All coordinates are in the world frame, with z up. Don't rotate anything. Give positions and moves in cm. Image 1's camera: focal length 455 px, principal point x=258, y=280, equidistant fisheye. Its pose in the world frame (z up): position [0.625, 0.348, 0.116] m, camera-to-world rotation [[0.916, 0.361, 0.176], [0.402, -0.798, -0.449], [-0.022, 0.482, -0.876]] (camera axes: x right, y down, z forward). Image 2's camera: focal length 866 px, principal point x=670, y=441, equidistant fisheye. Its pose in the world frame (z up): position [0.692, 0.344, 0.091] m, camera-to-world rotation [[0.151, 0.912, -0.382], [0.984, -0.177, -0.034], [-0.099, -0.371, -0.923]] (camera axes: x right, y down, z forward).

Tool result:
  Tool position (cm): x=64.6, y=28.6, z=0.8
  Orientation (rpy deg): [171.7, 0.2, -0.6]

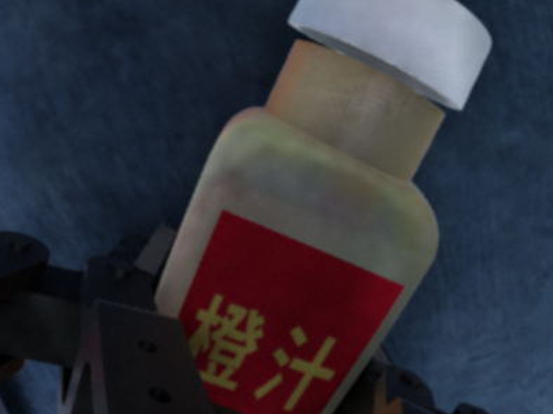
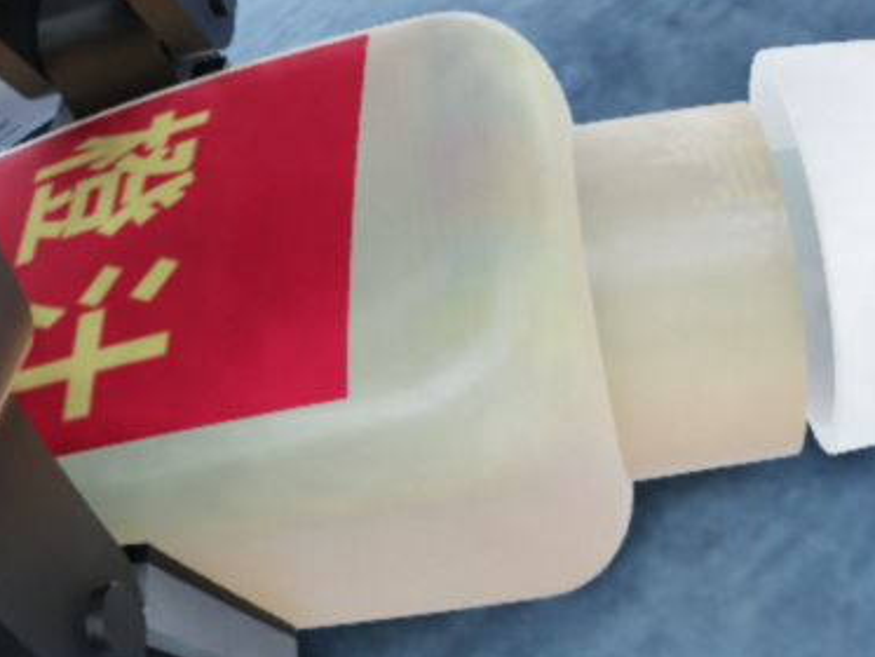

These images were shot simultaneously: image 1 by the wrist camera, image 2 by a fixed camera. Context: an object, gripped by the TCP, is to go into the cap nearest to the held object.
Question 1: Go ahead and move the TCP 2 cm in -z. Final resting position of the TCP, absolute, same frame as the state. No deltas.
x=64.6, y=28.6, z=-1.2

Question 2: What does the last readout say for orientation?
[171.7, 0.2, -0.6]
